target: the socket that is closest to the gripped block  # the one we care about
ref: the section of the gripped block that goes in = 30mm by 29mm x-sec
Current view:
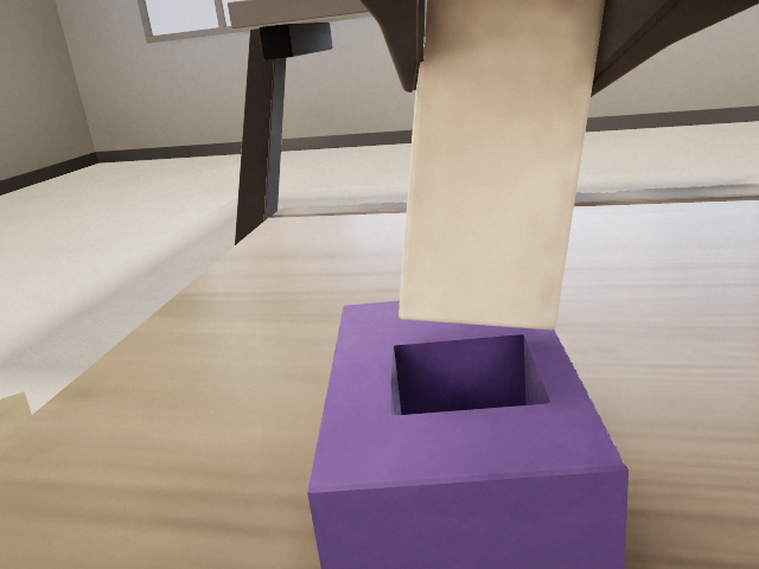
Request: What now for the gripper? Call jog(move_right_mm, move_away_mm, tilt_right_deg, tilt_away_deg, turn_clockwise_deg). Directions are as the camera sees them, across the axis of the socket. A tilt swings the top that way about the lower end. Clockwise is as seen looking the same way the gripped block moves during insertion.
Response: jog(-2.3, -0.2, -11, -8, -1)
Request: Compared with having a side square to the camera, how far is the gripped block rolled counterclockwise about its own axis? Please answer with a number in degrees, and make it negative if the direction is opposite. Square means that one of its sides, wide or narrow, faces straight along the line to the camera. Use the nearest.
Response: 7
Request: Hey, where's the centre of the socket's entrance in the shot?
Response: [463, 371]
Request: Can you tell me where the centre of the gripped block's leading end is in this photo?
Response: [470, 306]
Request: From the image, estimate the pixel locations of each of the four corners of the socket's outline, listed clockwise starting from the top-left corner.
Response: [391, 345], [523, 334], [552, 403], [390, 415]
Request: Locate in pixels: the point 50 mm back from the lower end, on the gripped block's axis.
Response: [503, 50]
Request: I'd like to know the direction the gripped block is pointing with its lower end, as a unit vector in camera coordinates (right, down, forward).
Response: [-0.09, 0.96, 0.26]
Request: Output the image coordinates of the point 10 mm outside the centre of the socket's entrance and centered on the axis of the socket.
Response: [460, 329]
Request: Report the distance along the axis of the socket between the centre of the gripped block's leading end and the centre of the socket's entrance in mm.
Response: 15.1 mm
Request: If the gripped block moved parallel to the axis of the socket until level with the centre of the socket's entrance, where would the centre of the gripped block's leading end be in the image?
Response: [474, 370]
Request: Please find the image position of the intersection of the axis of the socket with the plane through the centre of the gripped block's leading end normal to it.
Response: [458, 307]
